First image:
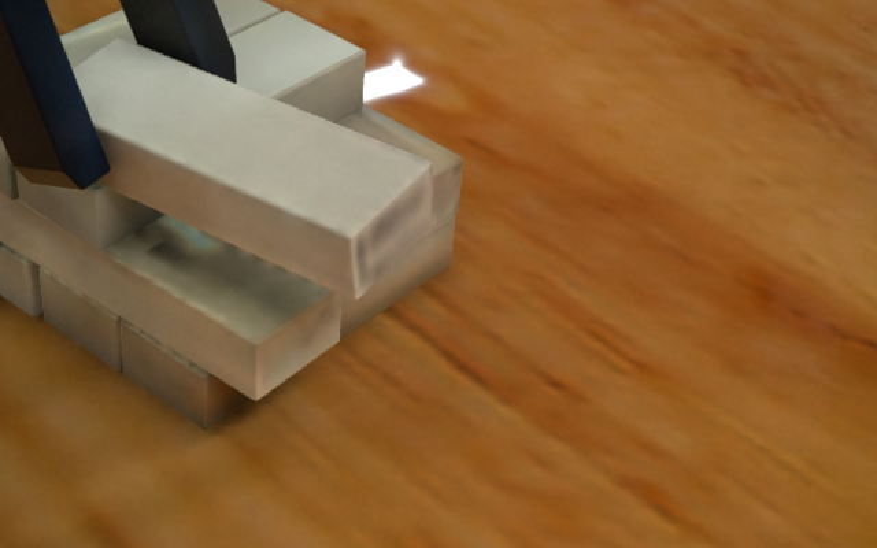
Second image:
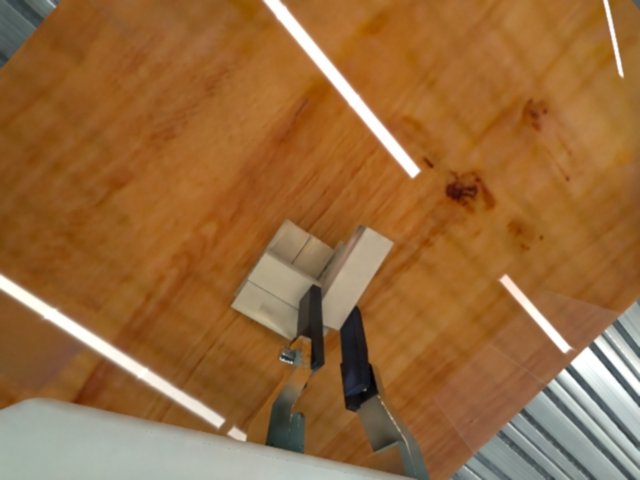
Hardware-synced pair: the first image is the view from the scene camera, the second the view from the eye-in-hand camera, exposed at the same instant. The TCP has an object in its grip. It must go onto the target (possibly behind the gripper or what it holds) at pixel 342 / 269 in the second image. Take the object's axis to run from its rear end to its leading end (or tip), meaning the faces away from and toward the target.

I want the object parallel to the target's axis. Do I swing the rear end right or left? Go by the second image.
Left

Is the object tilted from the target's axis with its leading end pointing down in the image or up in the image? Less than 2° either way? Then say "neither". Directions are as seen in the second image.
Up

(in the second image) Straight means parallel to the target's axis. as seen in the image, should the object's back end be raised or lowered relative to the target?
it should be raised.

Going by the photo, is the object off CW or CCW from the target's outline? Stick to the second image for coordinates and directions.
It's off 3° CCW.

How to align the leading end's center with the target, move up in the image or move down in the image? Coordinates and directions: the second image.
Down

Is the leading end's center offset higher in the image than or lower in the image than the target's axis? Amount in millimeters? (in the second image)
1.9 mm higher
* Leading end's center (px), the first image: (234, 191)
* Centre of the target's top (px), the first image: (224, 267)
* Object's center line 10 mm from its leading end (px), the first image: (227, 148)
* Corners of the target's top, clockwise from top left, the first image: (103, 252), (195, 198), (346, 283), (256, 345)
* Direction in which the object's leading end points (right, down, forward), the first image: [0.05, 0.74, 0.67]
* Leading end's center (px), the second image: (345, 273)
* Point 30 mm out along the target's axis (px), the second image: (351, 281)
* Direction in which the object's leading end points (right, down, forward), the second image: [-0.18, -0.24, 0.95]
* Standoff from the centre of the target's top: 17.3 mm
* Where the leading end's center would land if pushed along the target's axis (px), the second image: (341, 267)
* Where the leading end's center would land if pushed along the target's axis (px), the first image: (235, 265)
